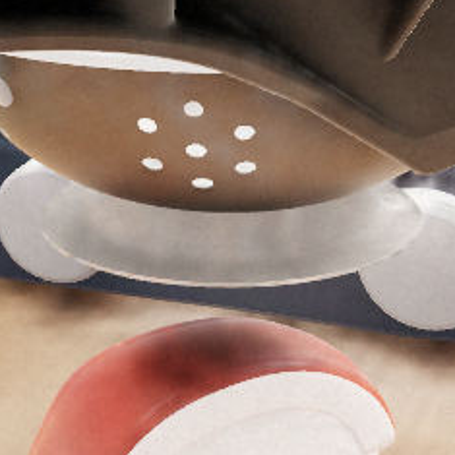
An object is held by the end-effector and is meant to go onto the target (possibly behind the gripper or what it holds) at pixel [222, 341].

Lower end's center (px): (233, 218)
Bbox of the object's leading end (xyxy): [40, 159, 422, 292]
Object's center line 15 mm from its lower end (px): (232, 127)
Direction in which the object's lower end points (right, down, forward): [-0.02, 0.94, 0.35]
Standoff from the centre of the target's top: 19.8 mm
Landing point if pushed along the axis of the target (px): (233, 331)

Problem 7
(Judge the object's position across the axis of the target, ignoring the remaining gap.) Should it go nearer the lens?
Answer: Yes

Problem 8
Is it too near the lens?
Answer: No

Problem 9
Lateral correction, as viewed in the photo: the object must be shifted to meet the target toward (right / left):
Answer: Left

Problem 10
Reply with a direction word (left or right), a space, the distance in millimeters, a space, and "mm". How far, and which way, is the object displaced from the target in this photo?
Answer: right 1.9 mm
